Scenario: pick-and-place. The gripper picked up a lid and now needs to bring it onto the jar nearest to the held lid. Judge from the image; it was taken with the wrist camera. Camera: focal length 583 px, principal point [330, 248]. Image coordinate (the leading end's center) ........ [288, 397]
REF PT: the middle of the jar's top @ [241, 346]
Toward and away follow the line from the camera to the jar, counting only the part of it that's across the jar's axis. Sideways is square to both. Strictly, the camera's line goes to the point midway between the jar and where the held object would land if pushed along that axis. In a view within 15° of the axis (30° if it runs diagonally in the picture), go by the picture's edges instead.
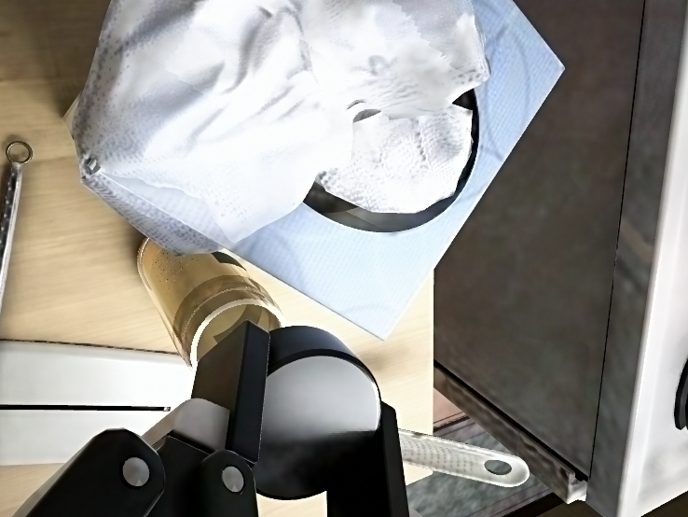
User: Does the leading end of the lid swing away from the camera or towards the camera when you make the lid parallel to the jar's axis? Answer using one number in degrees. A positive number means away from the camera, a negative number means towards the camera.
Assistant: -4

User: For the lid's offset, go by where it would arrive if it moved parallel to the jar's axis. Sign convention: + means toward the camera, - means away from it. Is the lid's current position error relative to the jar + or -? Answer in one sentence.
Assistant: The error is +.

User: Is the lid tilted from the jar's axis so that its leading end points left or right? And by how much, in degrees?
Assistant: 1° right
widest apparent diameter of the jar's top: 105 px
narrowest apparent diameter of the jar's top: 87 px
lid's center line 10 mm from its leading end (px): [301, 415]
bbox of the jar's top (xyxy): [191, 299, 288, 393]
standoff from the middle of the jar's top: 52.3 mm
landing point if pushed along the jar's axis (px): [231, 321]
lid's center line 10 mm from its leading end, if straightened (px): [303, 417]
